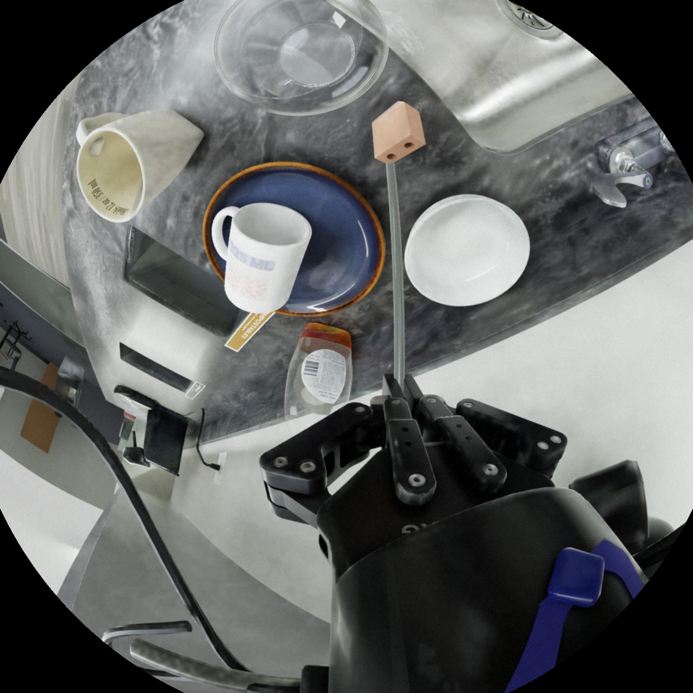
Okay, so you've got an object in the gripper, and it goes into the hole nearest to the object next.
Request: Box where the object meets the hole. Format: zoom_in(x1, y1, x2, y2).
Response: zoom_in(350, 110, 450, 210)
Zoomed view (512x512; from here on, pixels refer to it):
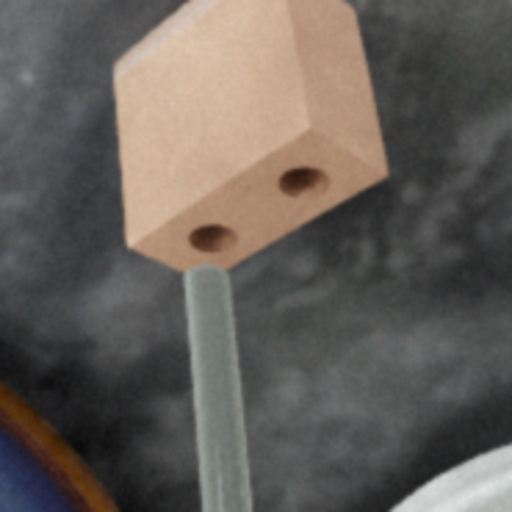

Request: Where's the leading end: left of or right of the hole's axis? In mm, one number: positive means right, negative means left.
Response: -2

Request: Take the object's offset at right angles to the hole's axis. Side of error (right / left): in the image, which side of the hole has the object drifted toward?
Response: Left

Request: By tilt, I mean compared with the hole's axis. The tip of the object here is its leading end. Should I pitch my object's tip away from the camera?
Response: No.

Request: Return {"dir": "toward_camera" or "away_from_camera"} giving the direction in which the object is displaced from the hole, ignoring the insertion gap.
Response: {"dir": "away_from_camera"}

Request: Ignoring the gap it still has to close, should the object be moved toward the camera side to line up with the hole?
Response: Yes

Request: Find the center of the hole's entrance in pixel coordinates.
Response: (213, 239)

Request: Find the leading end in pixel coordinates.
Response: (206, 277)

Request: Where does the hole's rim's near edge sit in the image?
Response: (212, 224)

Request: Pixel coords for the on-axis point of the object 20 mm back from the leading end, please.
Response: (216, 378)

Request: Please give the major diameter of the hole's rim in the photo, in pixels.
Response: 50

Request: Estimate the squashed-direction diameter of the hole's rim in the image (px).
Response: 28

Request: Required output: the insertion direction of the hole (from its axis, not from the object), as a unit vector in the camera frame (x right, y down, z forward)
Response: [-0.01, -1.00, -0.06]

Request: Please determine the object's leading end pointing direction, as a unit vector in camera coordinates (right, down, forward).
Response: [0.00, -1.00, 0.02]

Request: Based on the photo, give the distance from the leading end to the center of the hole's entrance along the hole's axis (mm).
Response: 3

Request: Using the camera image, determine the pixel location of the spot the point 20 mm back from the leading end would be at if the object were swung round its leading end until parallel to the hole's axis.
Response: (216, 385)

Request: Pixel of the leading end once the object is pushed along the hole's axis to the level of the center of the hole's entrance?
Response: (204, 262)

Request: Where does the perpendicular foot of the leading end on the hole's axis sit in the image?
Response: (215, 255)
